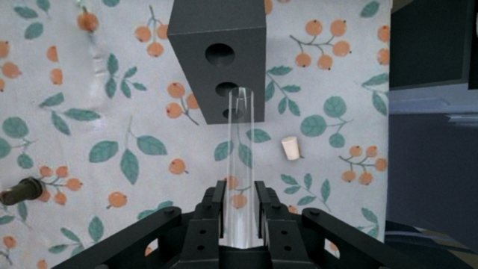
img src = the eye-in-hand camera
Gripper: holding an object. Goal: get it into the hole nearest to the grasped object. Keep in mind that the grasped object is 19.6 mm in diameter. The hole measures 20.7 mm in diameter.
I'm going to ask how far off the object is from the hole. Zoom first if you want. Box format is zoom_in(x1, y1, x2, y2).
zoom_in(200, 60, 320, 180)
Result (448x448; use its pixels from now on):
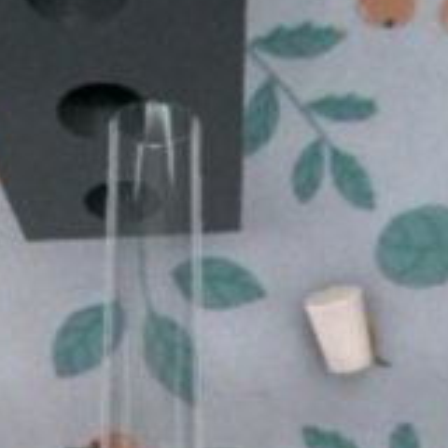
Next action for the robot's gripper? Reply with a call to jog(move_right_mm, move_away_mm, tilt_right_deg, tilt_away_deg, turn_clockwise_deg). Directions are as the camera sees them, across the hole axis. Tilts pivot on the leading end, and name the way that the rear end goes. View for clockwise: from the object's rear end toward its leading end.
jog(-11.5, 2.1, 0, -9, 0)
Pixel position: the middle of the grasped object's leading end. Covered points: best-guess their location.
x=154, y=124
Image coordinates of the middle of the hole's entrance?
x=103, y=113
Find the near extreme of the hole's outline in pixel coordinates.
x=102, y=82
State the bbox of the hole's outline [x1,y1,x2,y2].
[57, 82, 149, 141]
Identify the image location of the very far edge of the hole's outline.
x=104, y=141
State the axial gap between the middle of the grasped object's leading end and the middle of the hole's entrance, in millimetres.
4.5 mm
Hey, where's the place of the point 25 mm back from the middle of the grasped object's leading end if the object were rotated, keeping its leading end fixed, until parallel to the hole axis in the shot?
x=155, y=221
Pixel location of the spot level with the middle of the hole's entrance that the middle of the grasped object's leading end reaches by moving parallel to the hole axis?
x=154, y=108
